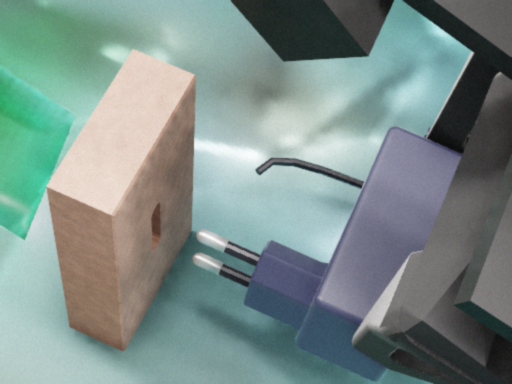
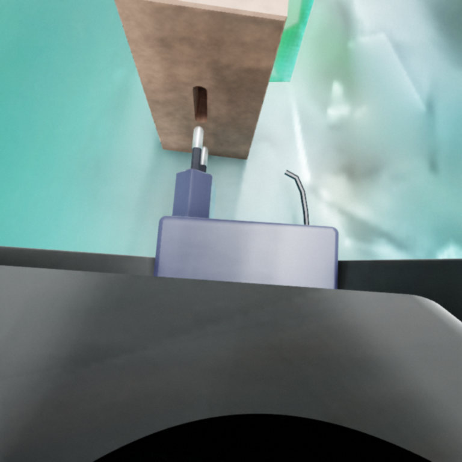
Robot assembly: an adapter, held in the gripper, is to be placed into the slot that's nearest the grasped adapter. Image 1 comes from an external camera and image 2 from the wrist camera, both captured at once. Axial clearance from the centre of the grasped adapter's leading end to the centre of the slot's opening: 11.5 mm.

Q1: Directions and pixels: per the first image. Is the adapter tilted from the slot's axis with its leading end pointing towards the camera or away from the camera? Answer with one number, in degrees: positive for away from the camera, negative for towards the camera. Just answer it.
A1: -5

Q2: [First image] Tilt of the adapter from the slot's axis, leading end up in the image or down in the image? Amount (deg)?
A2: 0°

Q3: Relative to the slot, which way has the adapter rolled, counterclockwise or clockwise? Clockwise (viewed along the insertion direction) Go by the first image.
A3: Counterclockwise

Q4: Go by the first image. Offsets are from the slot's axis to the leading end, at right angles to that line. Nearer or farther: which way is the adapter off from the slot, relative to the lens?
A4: Farther

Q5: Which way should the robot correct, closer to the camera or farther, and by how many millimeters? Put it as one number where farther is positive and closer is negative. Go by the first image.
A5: -5 mm
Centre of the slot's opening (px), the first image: [156, 227]
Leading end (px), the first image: [195, 245]
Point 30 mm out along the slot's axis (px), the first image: [251, 269]
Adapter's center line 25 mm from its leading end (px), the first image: [274, 280]
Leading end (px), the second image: [201, 137]
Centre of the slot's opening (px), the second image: [200, 106]
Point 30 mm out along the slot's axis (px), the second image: [191, 174]
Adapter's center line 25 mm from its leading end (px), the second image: [196, 195]
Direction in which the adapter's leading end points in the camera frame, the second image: [0.07, -0.99, 0.12]
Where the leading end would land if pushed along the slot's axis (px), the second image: [205, 112]
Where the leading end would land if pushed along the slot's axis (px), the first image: [159, 229]
